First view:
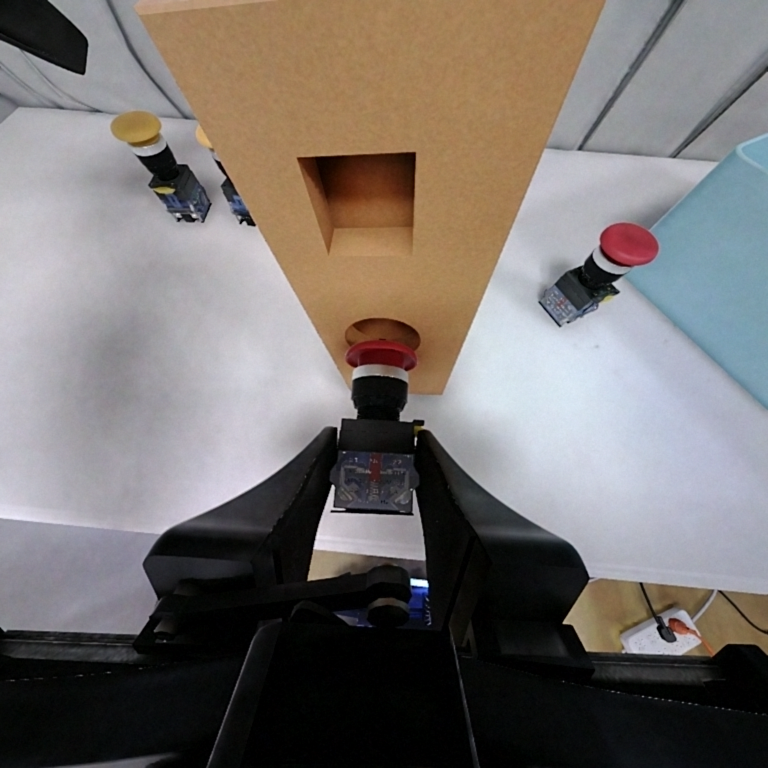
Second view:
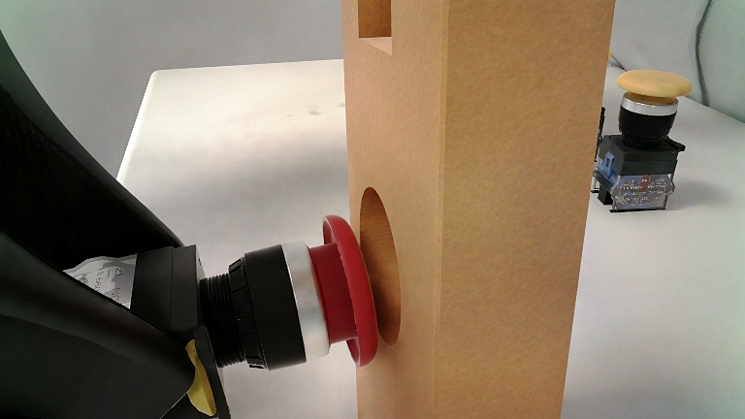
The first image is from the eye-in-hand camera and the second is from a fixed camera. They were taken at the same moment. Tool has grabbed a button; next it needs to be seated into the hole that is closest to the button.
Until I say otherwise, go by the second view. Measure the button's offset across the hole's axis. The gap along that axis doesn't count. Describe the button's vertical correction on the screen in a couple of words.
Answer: Move it up
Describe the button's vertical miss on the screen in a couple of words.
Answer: Too far down
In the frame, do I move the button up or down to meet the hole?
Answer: up
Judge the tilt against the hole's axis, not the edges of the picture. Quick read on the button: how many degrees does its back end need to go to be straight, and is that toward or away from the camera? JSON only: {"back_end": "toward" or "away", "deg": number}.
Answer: {"back_end": "toward", "deg": 2}
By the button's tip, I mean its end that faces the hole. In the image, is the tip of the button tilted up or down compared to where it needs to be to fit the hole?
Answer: up
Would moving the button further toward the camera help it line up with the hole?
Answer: Yes
